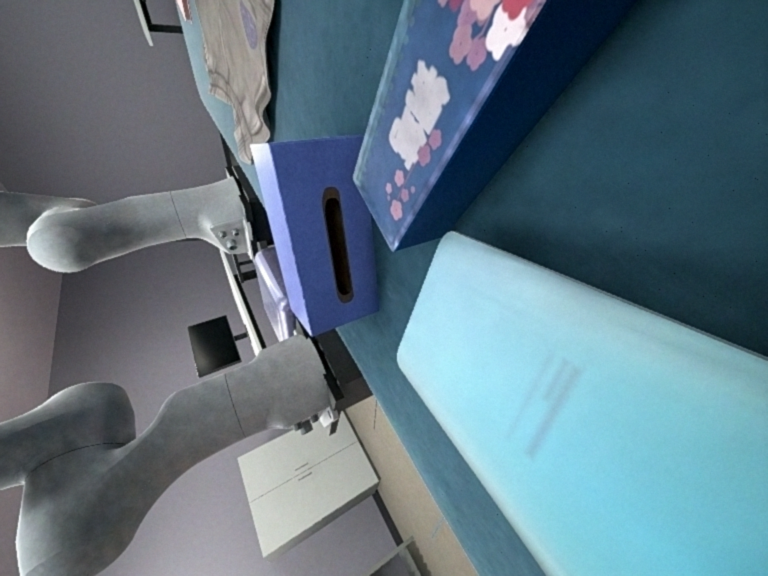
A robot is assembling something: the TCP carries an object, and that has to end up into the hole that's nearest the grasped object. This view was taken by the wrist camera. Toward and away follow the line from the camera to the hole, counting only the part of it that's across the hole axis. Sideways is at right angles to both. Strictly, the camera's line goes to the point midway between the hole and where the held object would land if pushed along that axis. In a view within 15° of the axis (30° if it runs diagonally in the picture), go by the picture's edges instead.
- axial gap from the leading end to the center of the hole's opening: 101.6 mm
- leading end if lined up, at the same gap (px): [422, 300]
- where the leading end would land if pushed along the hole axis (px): [337, 249]
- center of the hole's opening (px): [338, 250]
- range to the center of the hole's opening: 23.9 cm
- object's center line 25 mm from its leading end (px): [448, 323]
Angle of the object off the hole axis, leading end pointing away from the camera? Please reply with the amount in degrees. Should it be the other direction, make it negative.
7
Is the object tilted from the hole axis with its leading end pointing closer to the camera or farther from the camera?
farther
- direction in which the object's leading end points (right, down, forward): [-0.38, -0.37, 0.84]
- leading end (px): [420, 299]
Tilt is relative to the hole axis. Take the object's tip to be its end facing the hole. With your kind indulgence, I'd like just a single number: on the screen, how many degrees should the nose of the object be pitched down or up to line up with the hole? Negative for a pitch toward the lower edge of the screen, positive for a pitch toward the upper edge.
-6°
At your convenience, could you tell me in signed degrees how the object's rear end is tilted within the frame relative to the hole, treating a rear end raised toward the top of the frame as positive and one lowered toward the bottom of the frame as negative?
-6°
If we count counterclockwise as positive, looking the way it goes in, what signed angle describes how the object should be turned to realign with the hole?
25°
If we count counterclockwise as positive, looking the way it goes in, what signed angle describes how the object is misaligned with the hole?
-25°
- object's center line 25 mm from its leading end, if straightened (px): [456, 320]
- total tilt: 9°
